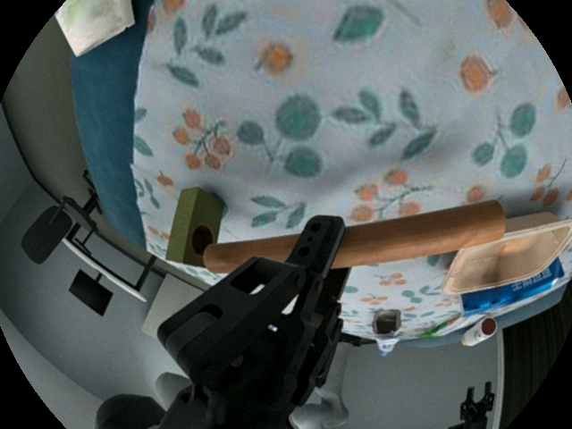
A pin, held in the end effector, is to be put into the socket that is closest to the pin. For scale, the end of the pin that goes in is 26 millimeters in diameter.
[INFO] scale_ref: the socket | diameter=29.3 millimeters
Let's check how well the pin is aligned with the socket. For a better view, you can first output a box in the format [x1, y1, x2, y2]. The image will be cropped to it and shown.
[150, 180, 310, 340]
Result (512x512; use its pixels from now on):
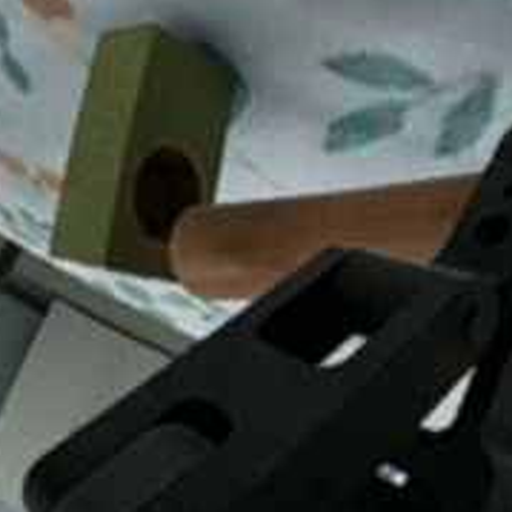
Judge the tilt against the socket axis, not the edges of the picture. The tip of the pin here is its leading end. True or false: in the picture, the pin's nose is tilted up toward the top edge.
False
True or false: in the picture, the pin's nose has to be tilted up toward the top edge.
True
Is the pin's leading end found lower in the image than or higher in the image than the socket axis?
Lower
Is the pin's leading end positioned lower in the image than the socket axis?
Yes
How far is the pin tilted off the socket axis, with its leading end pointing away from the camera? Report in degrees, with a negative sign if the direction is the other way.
5
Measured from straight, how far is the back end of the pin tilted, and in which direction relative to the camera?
5°, toward the camera
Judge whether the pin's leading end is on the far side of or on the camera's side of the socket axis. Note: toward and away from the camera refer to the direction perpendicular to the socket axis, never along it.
Camera's side
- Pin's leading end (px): (200, 252)
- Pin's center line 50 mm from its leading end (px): (347, 242)
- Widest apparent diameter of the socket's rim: 98 px
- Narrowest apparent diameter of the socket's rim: 66 px
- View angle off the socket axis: 45°
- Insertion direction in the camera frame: [-0.92, 0.04, 0.38]
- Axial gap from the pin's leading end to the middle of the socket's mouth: 18.5 mm
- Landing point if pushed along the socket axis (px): (154, 247)
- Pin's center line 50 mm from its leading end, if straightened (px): (356, 265)
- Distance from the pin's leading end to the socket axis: 16.4 mm
